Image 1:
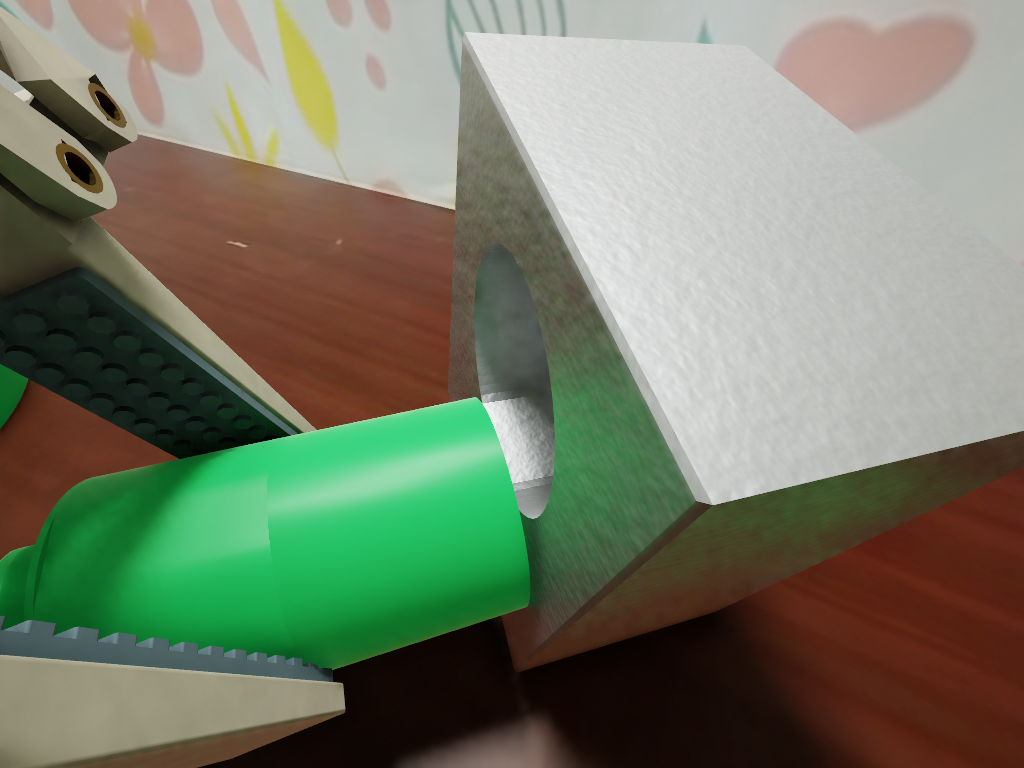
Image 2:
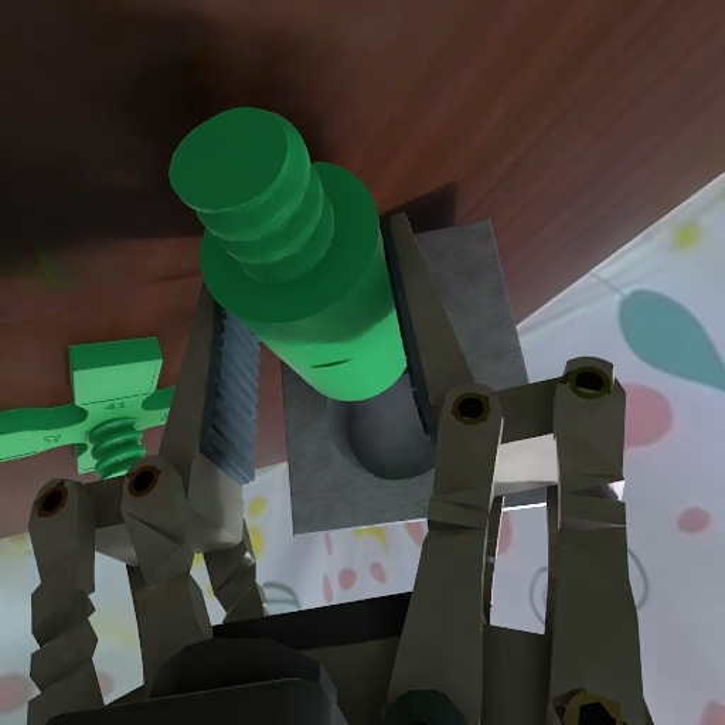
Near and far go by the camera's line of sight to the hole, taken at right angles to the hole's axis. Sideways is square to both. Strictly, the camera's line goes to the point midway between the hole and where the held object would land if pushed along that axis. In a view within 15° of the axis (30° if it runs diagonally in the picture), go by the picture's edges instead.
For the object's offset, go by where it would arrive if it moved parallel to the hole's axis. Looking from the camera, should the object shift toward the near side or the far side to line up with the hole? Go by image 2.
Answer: Near side

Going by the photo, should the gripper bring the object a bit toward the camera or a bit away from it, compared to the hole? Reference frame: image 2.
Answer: A bit toward the camera, 27.2 mm.

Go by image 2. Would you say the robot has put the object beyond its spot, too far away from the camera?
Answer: Yes

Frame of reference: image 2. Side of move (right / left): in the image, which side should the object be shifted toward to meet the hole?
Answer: Right

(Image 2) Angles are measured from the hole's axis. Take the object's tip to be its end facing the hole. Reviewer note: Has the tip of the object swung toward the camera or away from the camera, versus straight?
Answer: The tip has swung 3° toward the camera.

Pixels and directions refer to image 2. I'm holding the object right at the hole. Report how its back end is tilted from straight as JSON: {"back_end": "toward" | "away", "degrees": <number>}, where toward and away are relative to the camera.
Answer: {"back_end": "away", "degrees": 3}
